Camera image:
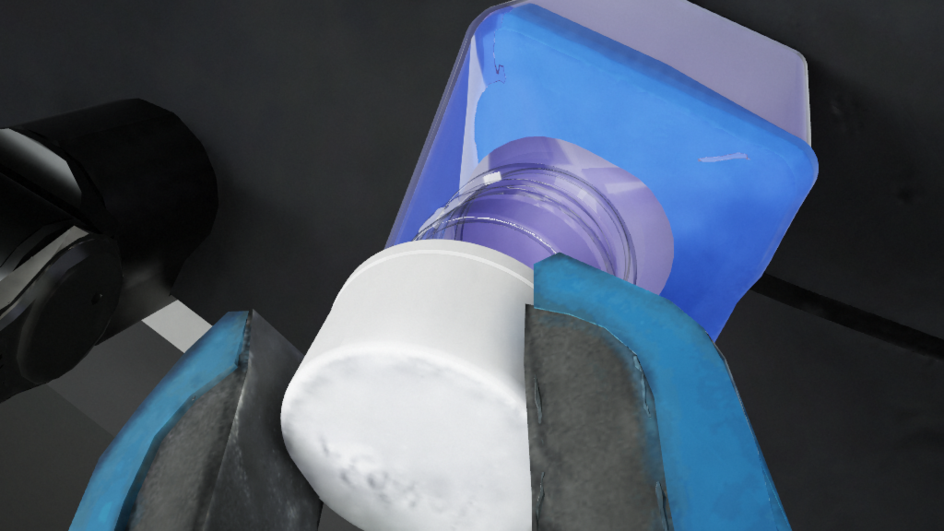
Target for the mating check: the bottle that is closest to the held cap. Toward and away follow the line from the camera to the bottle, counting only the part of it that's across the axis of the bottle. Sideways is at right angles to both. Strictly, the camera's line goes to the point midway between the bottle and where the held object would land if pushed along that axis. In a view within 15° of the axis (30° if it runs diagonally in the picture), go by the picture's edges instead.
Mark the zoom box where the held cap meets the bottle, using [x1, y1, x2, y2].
[270, 90, 660, 480]
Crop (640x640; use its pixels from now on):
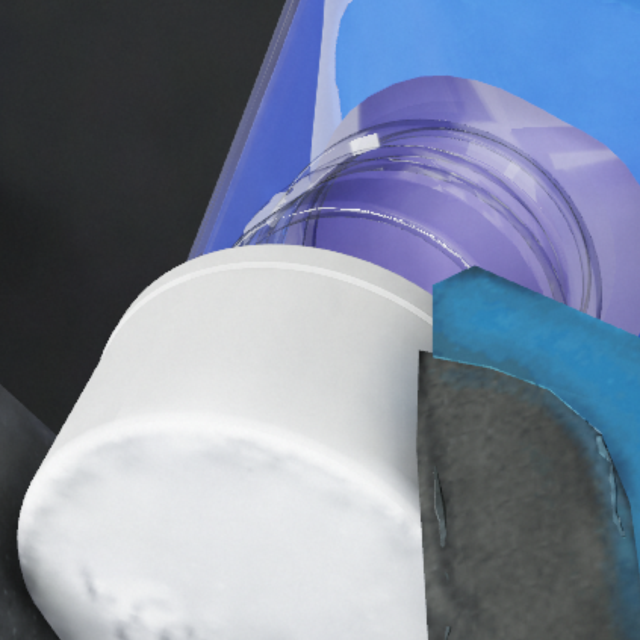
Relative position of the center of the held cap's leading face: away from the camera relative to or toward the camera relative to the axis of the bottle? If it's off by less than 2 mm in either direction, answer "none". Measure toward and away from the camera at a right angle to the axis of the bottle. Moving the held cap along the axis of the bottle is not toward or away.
Away
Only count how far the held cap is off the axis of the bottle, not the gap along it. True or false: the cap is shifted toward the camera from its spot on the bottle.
False
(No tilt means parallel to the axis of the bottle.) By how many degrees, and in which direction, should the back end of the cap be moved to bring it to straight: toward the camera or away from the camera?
8°, toward the camera
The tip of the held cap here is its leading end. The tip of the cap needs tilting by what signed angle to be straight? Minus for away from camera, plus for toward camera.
-8°
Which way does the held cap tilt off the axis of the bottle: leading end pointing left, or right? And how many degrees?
11° left
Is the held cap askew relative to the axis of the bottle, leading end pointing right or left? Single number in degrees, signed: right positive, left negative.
-11
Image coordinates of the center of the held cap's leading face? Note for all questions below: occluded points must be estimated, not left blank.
[310, 427]
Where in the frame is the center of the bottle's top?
[354, 362]
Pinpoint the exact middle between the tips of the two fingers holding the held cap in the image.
[262, 386]
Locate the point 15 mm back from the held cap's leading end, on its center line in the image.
[265, 538]
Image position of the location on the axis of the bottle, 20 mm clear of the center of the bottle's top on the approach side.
[282, 451]
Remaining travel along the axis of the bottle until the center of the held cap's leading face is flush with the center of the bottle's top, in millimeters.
10 mm
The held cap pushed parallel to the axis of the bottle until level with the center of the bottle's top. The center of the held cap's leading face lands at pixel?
[345, 384]
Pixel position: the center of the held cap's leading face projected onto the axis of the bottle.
[321, 404]
